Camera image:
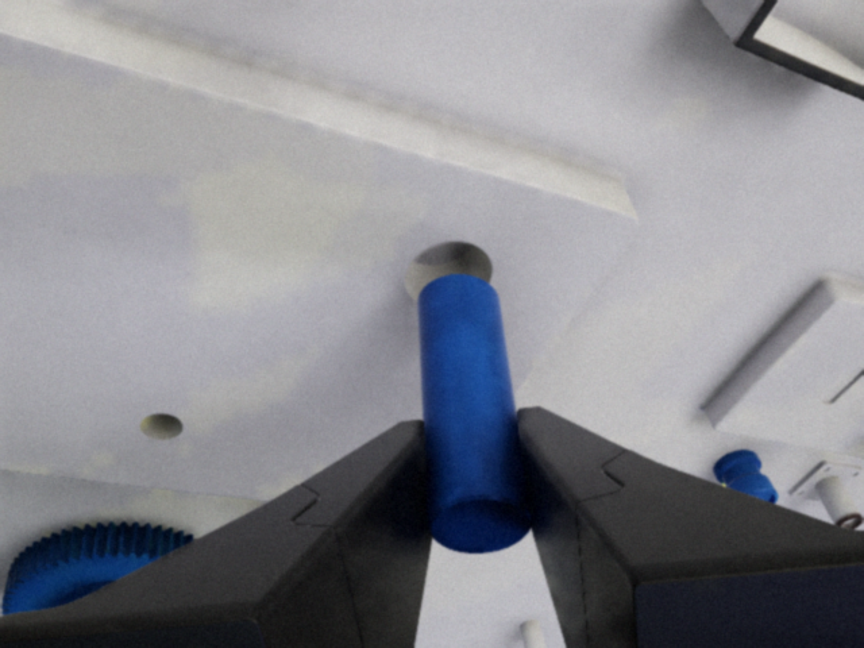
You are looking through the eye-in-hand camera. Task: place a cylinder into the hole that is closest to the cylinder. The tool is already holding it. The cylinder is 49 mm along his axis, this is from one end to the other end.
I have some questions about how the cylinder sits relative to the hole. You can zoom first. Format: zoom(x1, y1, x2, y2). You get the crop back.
zoom(140, 70, 660, 590)
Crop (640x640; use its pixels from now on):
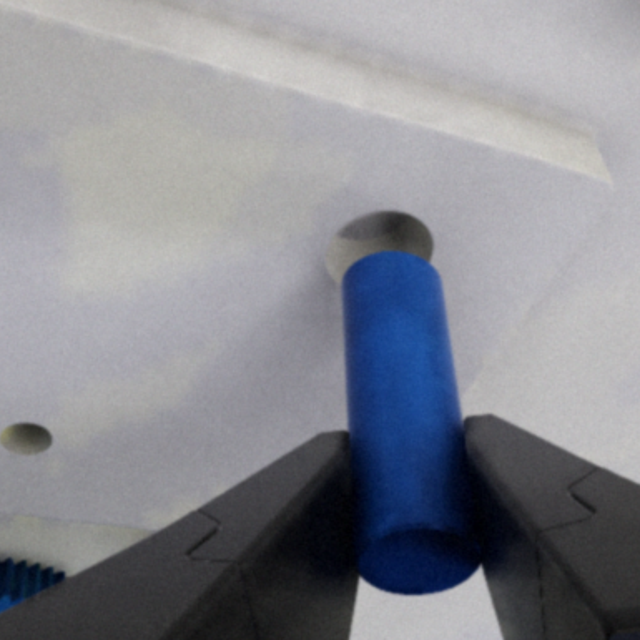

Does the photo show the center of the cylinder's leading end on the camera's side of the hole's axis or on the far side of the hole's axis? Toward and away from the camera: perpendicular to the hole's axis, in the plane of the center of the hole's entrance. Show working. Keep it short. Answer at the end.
Leading end at [391, 285], hole at [379, 253]
Gap along the axis ≈ 9.8 mm
Pushed straight in, it lands at [381, 244]
Its miss has a component of 8.5 px towards the camera
Scale that way ≈ 4.62 px/mm
Offset = 8.5 / 4.62 = 1.8 mm
=> Camera's side

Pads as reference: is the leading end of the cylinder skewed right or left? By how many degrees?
1° left

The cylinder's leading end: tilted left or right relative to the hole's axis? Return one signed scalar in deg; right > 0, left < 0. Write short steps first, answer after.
Leading end at [391, 285]
30 mm back along its center line: [406, 439]
If it were straight, that would be at [430, 436]
The difference has a component of 24.5 px left
At about 7.47 px/mm, that's 24.5 / 7.47 = 3.3 mm
Its back end leans asin(3.3 / 30) = 6° that way, so its leading end points right
=> +6
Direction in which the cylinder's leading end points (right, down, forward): [-0.04, -0.70, 0.71]
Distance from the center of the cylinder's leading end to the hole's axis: 1.9 mm
